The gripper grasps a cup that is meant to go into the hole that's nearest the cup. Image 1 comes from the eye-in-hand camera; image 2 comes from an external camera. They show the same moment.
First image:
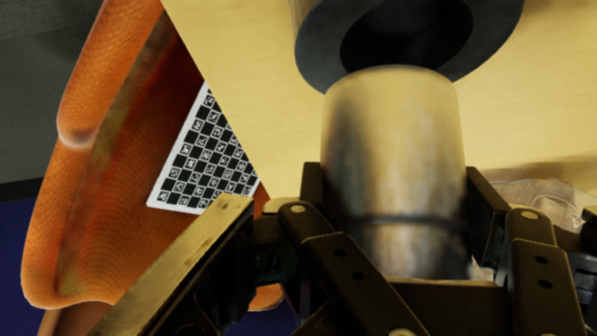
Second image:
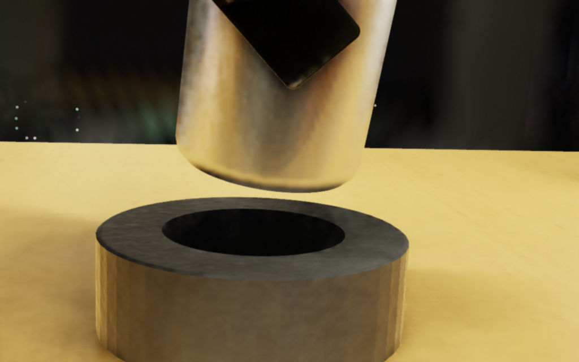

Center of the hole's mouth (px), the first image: (404, 43)
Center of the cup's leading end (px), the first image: (387, 93)
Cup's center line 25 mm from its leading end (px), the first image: (389, 151)
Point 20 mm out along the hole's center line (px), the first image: (415, 82)
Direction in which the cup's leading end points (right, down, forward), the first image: [0.03, -0.95, 0.30]
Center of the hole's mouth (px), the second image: (254, 229)
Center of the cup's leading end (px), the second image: (265, 164)
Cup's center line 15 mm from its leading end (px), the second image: (273, 114)
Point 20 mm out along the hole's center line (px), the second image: (256, 165)
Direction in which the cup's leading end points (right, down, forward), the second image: [-0.16, 0.93, 0.32]
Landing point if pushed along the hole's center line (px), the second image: (262, 240)
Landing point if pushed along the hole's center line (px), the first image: (377, 49)
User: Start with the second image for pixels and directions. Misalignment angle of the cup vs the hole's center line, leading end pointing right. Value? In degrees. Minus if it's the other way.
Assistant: -7
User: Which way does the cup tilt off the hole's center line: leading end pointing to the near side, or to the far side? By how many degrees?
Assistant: 8° to the far side
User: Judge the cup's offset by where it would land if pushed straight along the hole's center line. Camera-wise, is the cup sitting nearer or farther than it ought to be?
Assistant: nearer
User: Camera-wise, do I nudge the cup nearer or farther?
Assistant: farther
